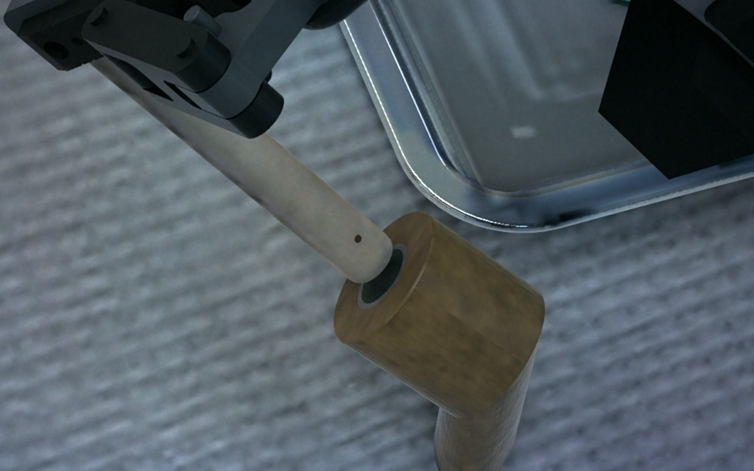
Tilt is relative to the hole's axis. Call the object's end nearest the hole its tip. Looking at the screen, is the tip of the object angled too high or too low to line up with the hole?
Too low
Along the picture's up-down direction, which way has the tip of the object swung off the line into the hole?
Downward
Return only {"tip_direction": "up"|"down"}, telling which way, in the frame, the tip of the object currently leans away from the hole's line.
{"tip_direction": "down"}
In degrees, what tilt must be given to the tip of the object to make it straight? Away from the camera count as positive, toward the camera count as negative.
-7°
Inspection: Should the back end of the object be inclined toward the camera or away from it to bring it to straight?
The back end should be inclined 7° away from the camera.
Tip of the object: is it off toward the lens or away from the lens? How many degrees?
Away from the lens, 7°
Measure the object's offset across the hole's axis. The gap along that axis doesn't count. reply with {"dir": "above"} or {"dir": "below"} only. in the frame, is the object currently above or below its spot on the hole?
{"dir": "above"}
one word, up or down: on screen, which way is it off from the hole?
up
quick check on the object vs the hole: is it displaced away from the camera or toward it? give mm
away from the camera, 2 mm
